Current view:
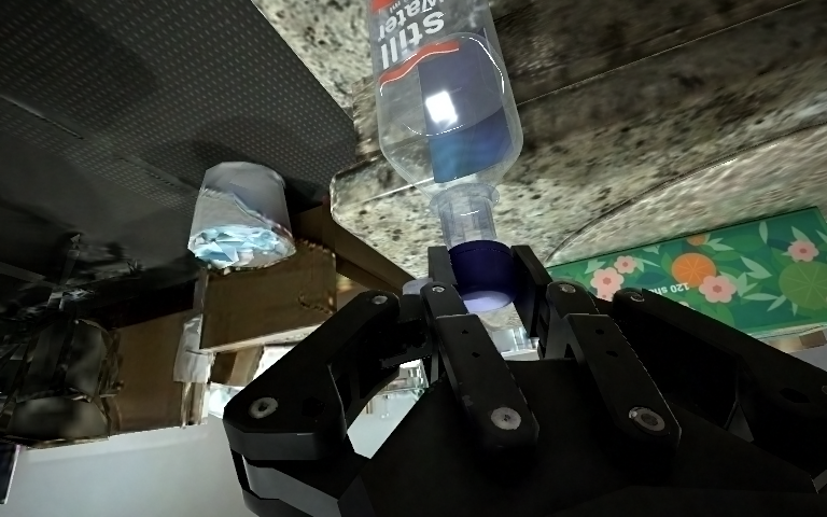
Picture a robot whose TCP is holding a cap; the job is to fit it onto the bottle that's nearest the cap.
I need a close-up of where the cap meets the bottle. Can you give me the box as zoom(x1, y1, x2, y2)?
zoom(410, 190, 550, 330)
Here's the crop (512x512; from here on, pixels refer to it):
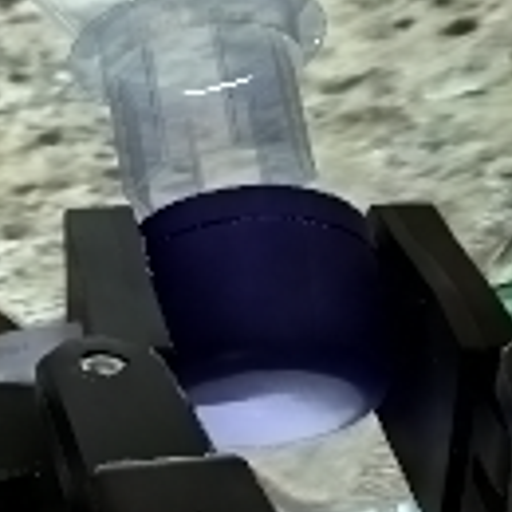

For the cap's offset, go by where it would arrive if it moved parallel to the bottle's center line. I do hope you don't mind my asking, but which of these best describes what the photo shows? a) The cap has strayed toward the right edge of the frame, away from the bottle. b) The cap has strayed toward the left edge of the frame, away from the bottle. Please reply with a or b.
a

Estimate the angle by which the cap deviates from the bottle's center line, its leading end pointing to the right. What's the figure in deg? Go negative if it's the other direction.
+4

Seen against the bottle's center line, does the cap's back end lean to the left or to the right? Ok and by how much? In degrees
4° left

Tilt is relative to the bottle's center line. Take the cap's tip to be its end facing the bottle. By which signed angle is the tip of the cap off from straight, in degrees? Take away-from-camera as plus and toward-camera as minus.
+7°

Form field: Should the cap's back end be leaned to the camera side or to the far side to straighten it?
The back end should be leaned 7° to the far side.
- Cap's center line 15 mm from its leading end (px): [257, 364]
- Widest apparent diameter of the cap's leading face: 252 px
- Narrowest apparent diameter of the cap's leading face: 118 px
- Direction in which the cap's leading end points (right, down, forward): [-0.01, -0.88, 0.48]
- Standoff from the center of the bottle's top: 9.4 mm
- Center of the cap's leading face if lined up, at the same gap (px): [233, 257]
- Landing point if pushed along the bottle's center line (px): [232, 175]
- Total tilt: 8°
